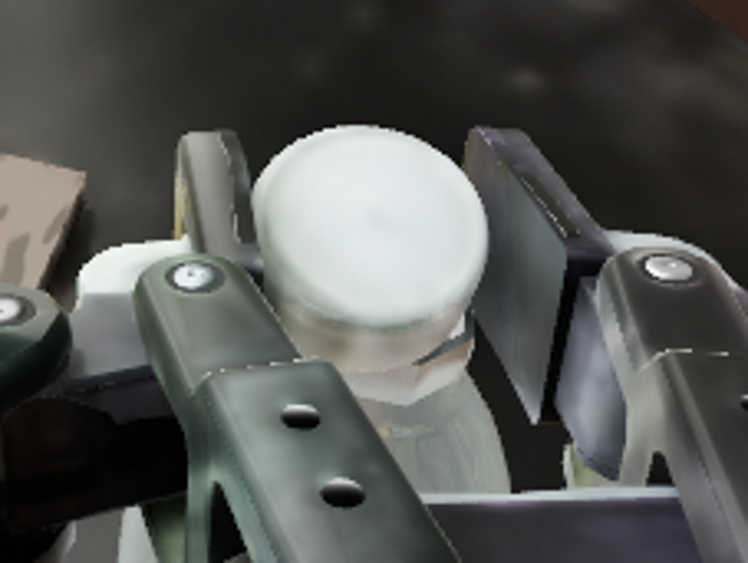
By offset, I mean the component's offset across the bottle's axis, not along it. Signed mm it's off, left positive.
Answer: 5 mm
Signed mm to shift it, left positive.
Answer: -5 mm
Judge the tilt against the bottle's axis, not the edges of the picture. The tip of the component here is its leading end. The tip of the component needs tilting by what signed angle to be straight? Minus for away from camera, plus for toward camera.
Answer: +16°
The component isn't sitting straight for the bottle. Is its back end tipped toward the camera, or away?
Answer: Toward
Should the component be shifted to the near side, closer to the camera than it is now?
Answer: No
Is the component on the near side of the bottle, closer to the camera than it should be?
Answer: Yes
